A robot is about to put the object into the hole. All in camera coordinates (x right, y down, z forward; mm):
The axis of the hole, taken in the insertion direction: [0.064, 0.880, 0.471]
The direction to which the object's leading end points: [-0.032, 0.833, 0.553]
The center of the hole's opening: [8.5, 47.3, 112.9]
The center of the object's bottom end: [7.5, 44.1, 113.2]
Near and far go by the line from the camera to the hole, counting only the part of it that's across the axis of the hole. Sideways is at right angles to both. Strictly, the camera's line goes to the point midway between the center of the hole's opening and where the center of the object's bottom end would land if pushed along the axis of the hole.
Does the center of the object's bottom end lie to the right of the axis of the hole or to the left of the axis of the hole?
left

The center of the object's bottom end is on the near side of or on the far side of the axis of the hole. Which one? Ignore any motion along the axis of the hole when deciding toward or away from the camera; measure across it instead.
far side

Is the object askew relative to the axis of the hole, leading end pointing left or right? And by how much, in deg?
6° left

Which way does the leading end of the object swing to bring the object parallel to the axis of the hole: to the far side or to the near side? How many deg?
5° to the near side
